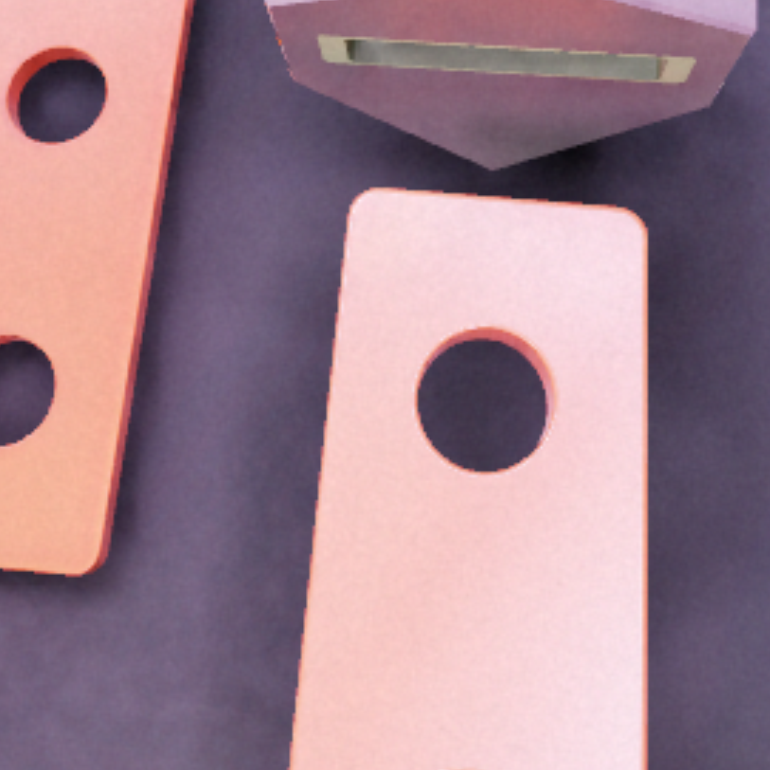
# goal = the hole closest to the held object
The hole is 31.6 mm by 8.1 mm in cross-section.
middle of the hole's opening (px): (505, 60)
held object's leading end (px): (498, 203)
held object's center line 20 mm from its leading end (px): (485, 417)
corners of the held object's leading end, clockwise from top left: (355, 184), (644, 206), (634, 220), (355, 199)
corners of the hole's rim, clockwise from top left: (344, 38), (669, 58), (659, 80), (349, 62)
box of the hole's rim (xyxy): [344, 38, 669, 80]
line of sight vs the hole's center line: 74°
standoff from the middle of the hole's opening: 13.3 mm
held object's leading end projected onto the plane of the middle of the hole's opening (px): (505, 71)
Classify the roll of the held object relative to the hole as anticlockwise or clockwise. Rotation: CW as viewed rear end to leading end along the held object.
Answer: clockwise
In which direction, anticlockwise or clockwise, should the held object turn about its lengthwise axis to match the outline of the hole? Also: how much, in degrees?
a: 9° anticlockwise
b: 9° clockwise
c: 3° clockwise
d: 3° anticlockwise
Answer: d
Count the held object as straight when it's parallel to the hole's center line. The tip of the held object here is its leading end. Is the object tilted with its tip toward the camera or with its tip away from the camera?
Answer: It's tilted 4° with its tip away from the camera.
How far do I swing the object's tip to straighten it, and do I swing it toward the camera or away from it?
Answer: 4°, toward the camera
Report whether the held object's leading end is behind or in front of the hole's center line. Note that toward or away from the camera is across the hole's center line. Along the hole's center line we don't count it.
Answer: behind
